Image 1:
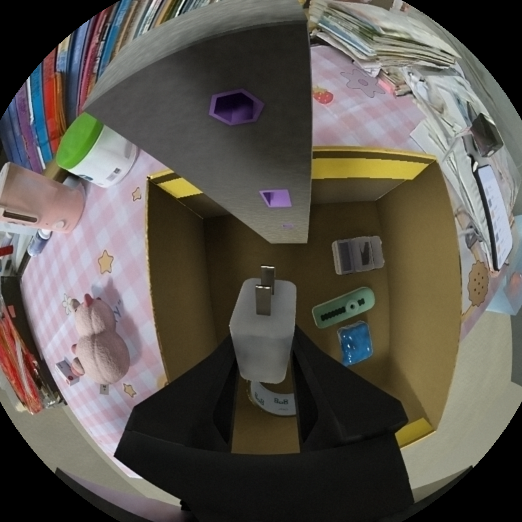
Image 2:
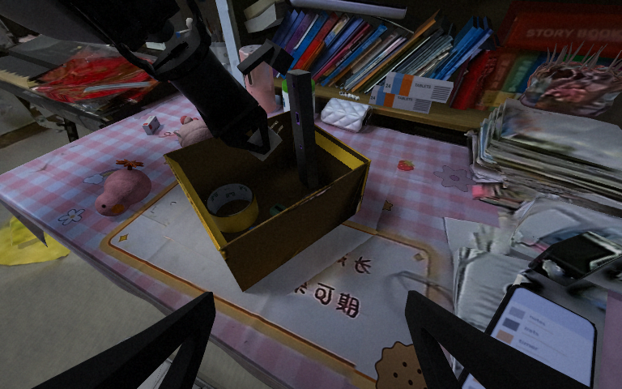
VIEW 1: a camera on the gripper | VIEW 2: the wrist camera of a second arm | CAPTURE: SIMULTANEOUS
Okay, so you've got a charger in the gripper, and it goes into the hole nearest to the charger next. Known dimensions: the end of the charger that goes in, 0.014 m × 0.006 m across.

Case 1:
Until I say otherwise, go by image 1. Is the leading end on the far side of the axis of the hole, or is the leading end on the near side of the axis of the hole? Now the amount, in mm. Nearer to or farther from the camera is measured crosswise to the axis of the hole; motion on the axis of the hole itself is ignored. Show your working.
Image 1: leading end at (265, 275), hole at (277, 199)
Image 2: leading end at (280, 123), hole at (297, 118)
Let g be the gap along the axis, d the offset away from image 1's camera, and s the offset to the right in image 1
s ≈ -4.2 mm
In image 1 it looks 28.6 mm out along the axis: 0.94 g + 0.33 d + 0.01 s = 28.6
In image 2 it looks 0.1 mm across the axis (down is positive): 0.85 d + 0.52 s = 0.1
Solving: g = 29.5 mm, d = 2.7 mm
So: far side, 2.7 mm

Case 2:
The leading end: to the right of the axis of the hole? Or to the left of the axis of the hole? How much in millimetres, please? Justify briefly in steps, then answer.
Leading end at (265, 275), hole at (277, 199)
Gap along the axis ≈ 29.4 mm
Pushed straight in, it lands at (266, 201)
Its miss has a component of 10.5 px left
Scale that way ≈ 2.52 px/mm
Offset = 10.5 / 2.52 = 4.2 mm
So: left, 4.2 mm

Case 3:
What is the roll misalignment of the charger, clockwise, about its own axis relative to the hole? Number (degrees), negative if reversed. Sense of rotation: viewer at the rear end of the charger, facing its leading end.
3

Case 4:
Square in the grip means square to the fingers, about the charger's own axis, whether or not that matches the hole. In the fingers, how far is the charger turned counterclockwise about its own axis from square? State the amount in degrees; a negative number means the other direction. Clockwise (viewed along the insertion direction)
9

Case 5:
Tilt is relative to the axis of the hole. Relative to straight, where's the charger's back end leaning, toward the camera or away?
It's leaning away from the camera.

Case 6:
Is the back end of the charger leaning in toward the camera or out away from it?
away
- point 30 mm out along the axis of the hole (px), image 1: (276, 276)
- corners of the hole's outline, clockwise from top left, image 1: (262, 192), (285, 191), (289, 205), (270, 206)
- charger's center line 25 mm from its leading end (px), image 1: (265, 316)
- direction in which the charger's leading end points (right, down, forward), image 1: [-0.01, -0.82, -0.57]
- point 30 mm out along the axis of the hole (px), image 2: (280, 123)
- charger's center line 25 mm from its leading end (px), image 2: (269, 135)
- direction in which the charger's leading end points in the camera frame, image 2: [0.69, -0.70, -0.16]
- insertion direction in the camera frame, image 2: [0.86, -0.37, 0.35]
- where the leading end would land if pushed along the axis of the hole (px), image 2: (296, 119)
